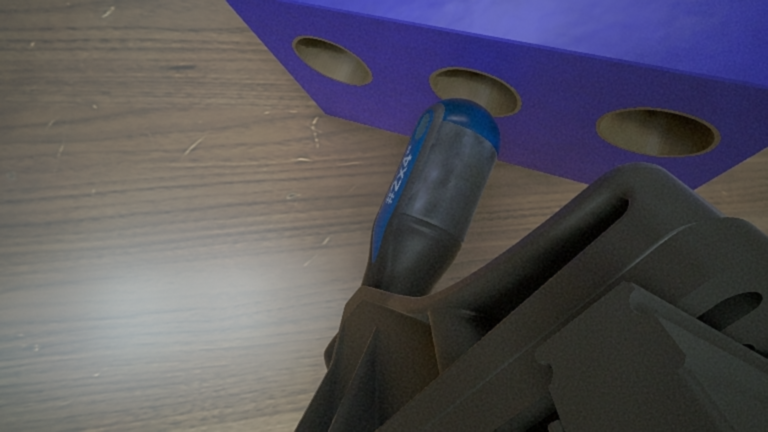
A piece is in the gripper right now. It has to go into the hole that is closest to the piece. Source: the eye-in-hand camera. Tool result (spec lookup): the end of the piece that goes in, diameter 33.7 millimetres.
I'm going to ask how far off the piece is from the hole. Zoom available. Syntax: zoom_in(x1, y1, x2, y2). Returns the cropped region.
zoom_in(340, 30, 660, 350)
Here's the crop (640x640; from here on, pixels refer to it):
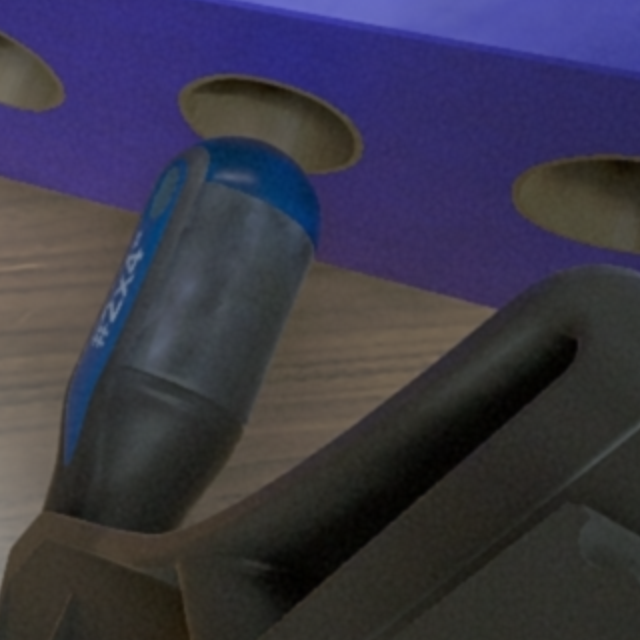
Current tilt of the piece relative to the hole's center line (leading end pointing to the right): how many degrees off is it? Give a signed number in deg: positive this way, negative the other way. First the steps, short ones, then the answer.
Leading end at (260,154)
50 mm back along its center line: (165,385)
If it were straight, that would be at (174,391)
The difference has a component of 10.6 px to the left
At about 5.3 px/mm, that's 10.6 / 5.3 = 2.0 mm
Its rear end leans asin(2.0 / 50) = 2° that way, so its leading end points to the right
So: 2
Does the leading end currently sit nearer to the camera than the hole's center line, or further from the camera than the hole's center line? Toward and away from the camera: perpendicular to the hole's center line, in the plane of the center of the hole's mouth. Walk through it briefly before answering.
Leading end at (260,154), hole at (268,128)
Gap along the axis ≈ 6.6 mm
Pushed straight in, it lands at (271,124)
Its miss has a component of 4.3 px nearer to the camera
Scale that way ≈ 2.26 px/mm
Offset = 4.3 / 2.26 = 1.9 mm
So: nearer
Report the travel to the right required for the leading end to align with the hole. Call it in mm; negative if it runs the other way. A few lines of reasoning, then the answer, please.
Leading end at (260,154), hole at (268,128)
Gap along the axis ≈ 6.6 mm
Pushed straight in, it lands at (271,124)
Its miss has a component of 1.5 px to the right
Scale that way ≈ 5.04 px/mm
Offset = 1.5 / 5.04 = 0.3 mm
So: -0.3
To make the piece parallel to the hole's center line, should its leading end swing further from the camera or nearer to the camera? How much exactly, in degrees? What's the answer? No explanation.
nearer, 3°
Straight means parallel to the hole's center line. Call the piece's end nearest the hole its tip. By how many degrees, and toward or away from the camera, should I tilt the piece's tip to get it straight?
3 degrees, toward the camera.
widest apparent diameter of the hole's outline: 176 px
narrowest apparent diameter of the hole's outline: 78 px
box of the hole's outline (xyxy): [185, 78, 354, 171]
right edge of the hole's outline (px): (353,156)
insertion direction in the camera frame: [0.35, -0.93, 0.11]
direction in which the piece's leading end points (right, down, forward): [0.39, -0.91, 0.16]
